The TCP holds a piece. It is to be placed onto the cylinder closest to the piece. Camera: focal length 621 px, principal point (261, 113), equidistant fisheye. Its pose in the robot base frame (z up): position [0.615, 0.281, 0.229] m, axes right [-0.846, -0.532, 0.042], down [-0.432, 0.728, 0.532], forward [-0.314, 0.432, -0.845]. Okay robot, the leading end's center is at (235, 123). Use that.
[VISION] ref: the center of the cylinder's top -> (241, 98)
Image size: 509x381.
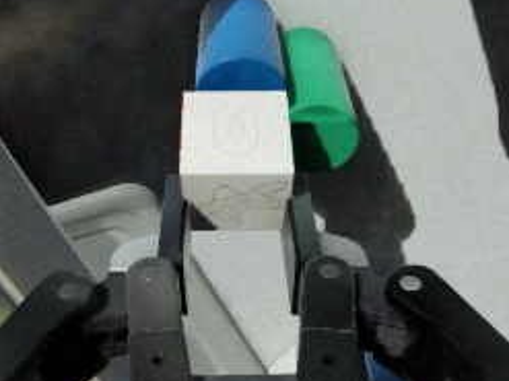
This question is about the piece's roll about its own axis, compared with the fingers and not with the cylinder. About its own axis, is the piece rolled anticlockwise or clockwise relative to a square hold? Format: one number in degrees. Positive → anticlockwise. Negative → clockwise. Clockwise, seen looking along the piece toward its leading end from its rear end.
0

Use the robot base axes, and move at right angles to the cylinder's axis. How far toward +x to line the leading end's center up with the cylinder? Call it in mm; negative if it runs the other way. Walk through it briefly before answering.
Move to the right ≈ 2.1 mm, along [-0.85, -0.53, 0.00]
Move further from the camera ≈ -4.4 mm, along [-0.53, 0.85, 0.00]
x: 2.1 × -0.85 + -4.4 × -0.53 = 0.5 mm
Answer: 0.5

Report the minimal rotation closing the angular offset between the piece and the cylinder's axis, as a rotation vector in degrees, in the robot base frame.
[14, 8, 0]

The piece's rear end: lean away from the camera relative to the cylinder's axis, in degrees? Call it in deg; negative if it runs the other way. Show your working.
If it were straight, the piece would be seen about 33° from end-on
It's seen about 49° from end-on
Its rear end leans 49 - 33 = 16° further from the camera, so its leading end points nearer to the camera
Answer: 16

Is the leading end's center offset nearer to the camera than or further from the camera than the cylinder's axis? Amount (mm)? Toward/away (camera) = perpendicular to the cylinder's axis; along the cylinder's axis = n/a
4.4 mm further

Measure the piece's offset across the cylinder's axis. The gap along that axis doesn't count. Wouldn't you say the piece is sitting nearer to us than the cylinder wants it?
No

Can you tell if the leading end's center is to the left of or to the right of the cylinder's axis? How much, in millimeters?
2.1 mm left

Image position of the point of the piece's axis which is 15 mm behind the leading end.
(235, 161)

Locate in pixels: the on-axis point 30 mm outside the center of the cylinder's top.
(243, 154)

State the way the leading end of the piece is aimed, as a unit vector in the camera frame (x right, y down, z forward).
[-0.04, -0.75, 0.67]

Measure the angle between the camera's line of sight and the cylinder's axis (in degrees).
31

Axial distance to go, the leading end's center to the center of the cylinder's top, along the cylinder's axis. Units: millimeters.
7.5 mm

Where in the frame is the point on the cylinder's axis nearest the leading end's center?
(241, 111)

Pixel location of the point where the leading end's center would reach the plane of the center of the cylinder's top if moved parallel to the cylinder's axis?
(235, 110)

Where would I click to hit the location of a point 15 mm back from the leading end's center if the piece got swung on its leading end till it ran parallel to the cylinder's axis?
(235, 151)
